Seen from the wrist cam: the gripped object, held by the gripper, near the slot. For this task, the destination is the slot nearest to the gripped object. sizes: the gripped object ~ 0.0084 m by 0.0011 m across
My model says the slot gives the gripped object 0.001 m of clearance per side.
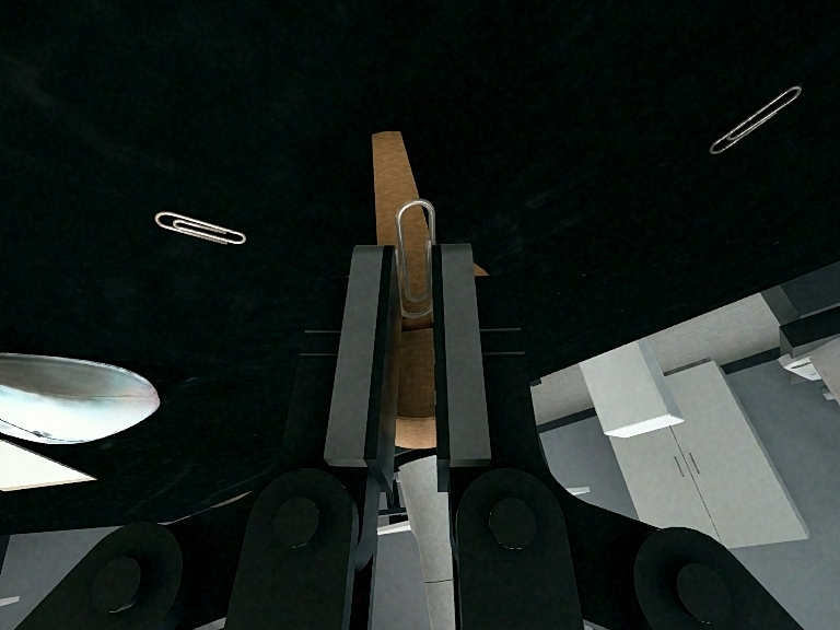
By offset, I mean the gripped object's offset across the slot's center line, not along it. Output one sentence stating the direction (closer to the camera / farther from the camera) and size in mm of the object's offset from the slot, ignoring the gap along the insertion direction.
The object is 2.8 mm closer to the camera.
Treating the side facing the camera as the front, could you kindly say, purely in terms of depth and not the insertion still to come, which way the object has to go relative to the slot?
Toward the back
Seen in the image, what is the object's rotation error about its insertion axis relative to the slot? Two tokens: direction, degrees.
anticlockwise 7
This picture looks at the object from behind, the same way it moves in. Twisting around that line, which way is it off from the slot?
Counterclockwise.
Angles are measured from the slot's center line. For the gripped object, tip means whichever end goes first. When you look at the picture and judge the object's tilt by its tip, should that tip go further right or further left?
The tip should go further left.
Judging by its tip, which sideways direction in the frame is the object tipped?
Right
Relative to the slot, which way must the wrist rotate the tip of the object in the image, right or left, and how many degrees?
Left, 2 degrees
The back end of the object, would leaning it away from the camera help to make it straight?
No
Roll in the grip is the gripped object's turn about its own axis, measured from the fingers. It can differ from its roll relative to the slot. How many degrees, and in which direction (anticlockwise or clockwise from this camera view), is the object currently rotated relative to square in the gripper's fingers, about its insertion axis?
16°, anticlockwise
